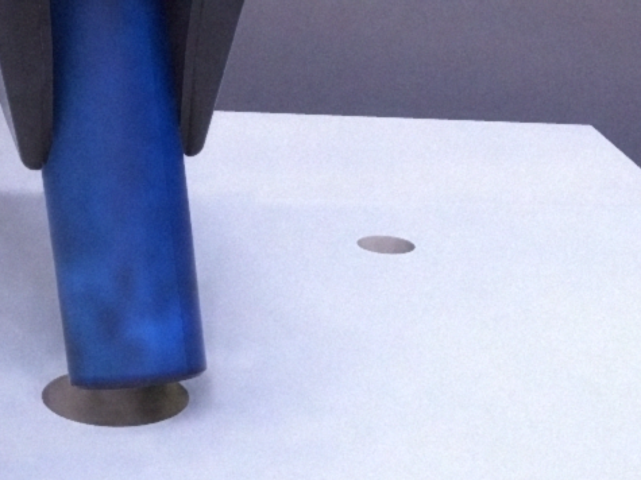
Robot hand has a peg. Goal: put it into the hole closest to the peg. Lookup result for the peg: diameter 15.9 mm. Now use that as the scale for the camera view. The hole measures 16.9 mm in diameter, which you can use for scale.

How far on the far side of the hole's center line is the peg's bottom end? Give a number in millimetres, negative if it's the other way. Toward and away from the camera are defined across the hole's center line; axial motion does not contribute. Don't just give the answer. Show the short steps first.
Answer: Bottom at x=139, y=379, hole at x=115, y=395
Gap along the axis ≈ 3.8 mm
Pushed straight in, it lands at x=138, y=409
Its miss has a component of 13.8 px closer to the camera
Scale that way ≈ 3.51 px/mm
Offset = 13.8 / 3.51 = 3.9 mm
Answer: -3.9
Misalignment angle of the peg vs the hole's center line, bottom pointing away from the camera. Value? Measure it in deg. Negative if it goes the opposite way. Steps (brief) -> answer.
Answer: If it were straight, the peg would be seen about 66° from end-on
It's seen about 83° from end-on
Its back end leans 83 - 66 = 17° farther from the camera, so its bottom points closer to the camera
Answer: -17
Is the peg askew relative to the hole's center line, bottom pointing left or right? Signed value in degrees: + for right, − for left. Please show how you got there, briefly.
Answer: Bottom at x=139, y=379
30 mm back along its center line: x=106, y=112
If it were straight, that would be at x=142, y=120
The difference has a component of 36.3 px left
At about 9.3 px/mm, that's 36.3 / 9.3 = 3.9 mm
Its back end leans asin(3.9 / 30) = 7° that way, so its bottom points right
Answer: 7
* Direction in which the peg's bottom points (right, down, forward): [0.09, 0.97, 0.22]
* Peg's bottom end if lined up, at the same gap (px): x=115, y=365
